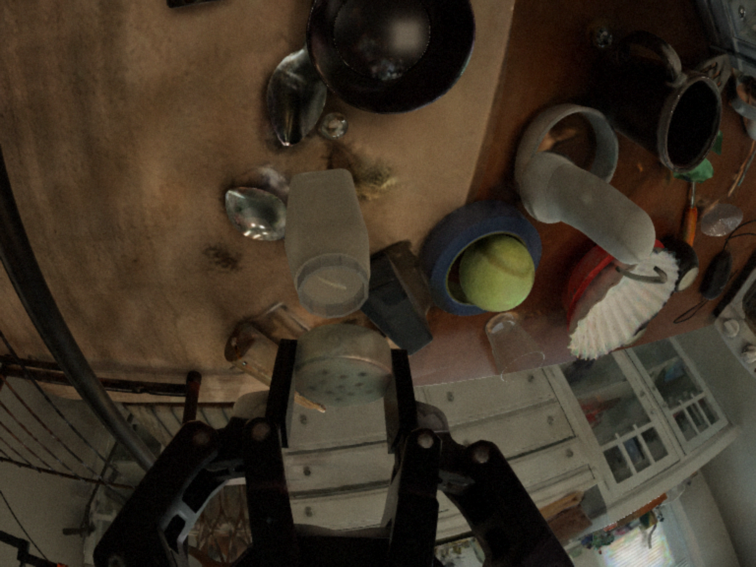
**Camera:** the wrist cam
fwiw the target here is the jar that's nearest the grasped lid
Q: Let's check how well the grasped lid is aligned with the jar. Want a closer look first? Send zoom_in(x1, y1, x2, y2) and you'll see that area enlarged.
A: zoom_in(210, 230, 420, 440)
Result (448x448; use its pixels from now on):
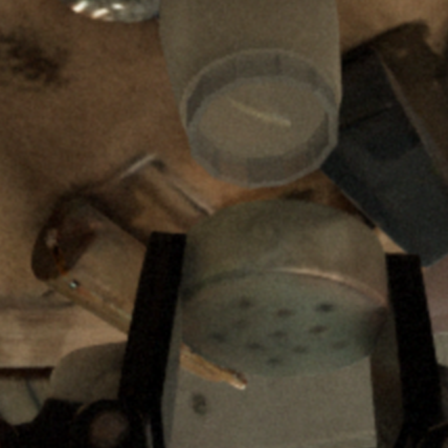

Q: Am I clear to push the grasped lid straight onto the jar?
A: Not yet. Tilt the grasped lid's rear end 7 deg right, pivoting on its leading end. Then slide it straight on.

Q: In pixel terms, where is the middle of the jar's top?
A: [263, 135]

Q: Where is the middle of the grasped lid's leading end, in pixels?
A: [281, 262]

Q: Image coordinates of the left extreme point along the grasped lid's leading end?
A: [178, 264]

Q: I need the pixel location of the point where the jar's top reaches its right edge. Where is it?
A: [339, 126]

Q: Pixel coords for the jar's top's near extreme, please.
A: [256, 75]

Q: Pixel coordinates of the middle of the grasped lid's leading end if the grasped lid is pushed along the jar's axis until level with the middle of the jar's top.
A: [264, 135]
